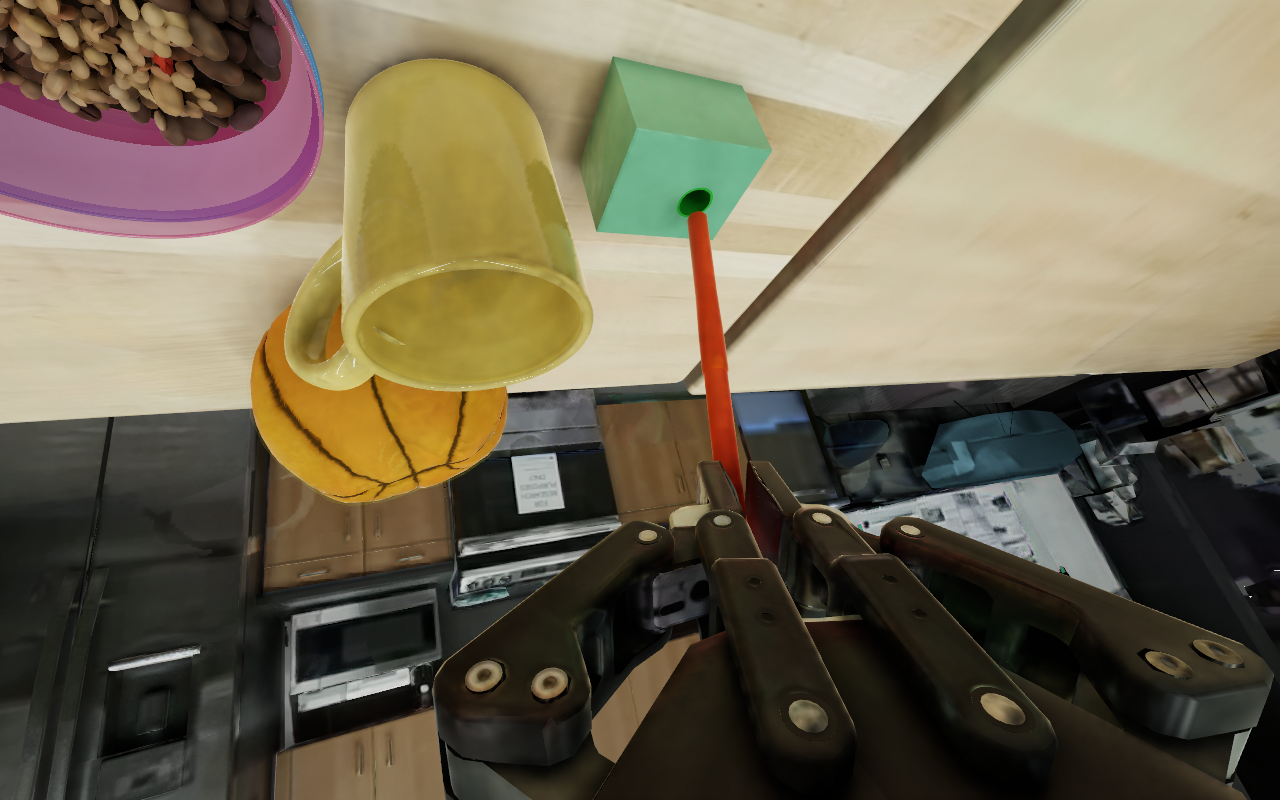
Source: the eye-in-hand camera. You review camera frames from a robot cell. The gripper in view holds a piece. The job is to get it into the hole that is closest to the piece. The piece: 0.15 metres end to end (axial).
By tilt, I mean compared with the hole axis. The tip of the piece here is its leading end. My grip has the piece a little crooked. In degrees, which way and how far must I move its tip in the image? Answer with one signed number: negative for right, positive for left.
9°

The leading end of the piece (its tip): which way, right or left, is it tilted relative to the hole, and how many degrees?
Right, 9°

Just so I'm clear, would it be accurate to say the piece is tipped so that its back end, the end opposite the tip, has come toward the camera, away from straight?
Yes
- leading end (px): [697, 220]
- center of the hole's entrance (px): [694, 203]
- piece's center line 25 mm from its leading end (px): [701, 260]
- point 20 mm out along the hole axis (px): [707, 236]
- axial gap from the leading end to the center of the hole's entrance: 9.7 mm
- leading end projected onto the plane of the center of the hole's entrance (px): [691, 204]
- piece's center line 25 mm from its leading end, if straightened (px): [713, 263]
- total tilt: 14°
